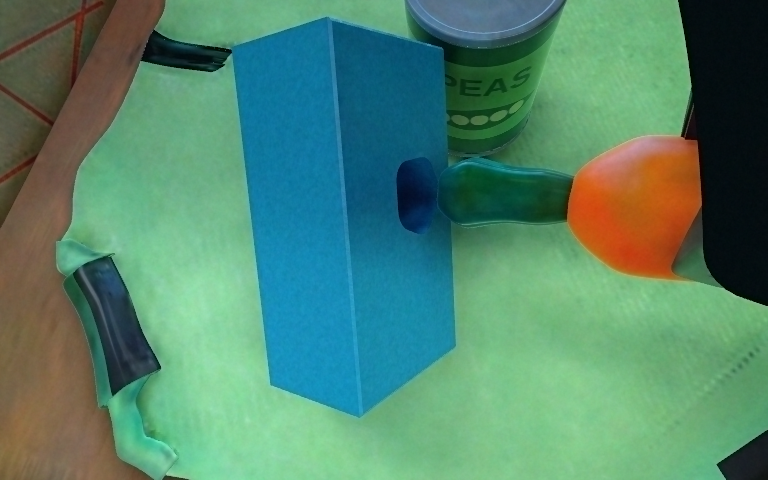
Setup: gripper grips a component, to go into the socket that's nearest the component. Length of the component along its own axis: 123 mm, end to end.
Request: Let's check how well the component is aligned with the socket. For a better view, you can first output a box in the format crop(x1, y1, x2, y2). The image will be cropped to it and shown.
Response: crop(290, 0, 740, 450)
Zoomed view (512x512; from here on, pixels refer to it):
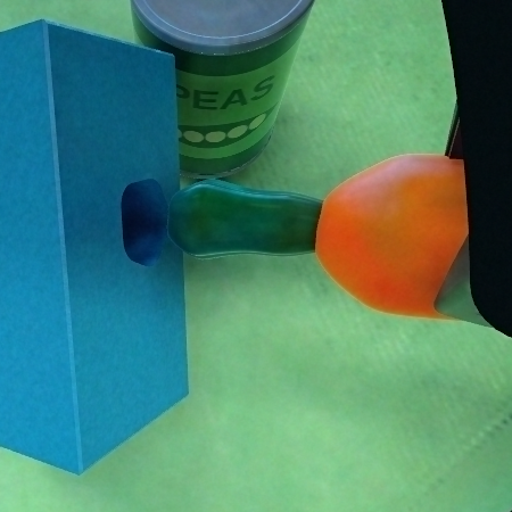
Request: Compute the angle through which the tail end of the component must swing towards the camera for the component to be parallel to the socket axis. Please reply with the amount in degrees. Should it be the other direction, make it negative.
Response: 11
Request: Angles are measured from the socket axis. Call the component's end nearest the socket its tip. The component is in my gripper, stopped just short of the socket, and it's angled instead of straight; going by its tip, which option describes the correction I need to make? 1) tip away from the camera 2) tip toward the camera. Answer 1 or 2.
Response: 1
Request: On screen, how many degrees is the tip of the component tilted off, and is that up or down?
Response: 4°, up
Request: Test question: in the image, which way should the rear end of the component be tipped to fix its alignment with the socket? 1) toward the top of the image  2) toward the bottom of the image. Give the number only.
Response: 1
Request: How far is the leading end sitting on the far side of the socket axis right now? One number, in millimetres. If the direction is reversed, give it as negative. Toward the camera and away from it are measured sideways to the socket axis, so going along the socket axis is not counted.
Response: 7
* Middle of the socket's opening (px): (145, 221)
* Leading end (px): (172, 216)
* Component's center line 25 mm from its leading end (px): (292, 225)
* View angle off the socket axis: 57 degrees
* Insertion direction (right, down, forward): [-0.80, -0.05, 0.60]
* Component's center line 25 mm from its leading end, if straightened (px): (287, 215)
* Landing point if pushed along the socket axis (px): (164, 216)
